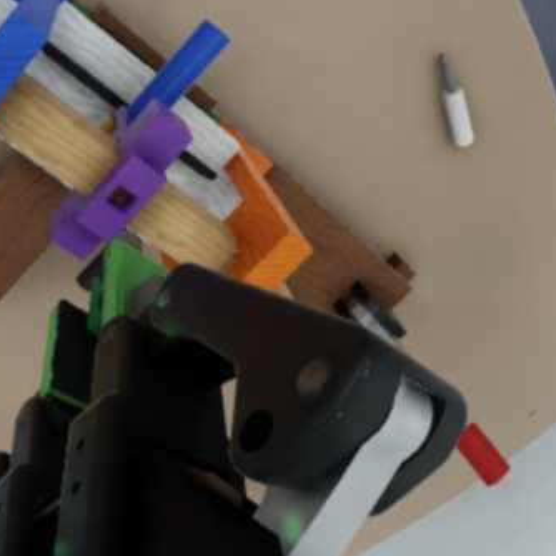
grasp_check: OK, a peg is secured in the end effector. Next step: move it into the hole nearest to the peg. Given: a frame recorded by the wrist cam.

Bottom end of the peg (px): [126, 237]
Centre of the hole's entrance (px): [121, 200]
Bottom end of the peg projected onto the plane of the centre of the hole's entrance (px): [121, 200]

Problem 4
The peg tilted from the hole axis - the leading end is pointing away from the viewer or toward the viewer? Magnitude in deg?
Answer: Hard to tell from this view: somewhere between 32 degrees toward and 8 degrees away. I'd look again from closer, or from another side.

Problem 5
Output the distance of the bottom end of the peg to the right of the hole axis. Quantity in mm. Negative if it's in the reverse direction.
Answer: 0

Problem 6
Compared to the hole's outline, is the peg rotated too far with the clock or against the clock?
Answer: with

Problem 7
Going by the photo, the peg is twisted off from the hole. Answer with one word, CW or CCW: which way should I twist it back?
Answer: CCW

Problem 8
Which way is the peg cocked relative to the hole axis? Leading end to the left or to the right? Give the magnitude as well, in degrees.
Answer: Can't tell exactly from this view: probably between 13 degrees left and 23 degrees right. I'd look again from closer, or from another side.
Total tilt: 5 degrees
